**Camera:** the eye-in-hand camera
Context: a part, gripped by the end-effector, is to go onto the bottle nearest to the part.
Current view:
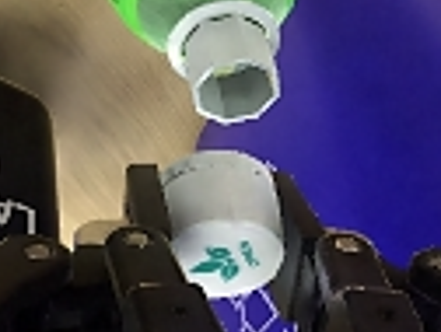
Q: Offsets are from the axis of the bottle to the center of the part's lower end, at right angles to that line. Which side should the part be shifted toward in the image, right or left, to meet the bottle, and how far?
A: Right, 11.1 mm
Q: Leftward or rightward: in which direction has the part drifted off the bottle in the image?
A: Leftward
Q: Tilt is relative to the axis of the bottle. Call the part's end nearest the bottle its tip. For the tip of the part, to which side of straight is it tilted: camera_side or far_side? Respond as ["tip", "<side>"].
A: ["tip", "far_side"]
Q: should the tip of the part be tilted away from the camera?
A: no
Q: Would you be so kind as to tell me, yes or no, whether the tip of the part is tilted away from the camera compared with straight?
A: Yes
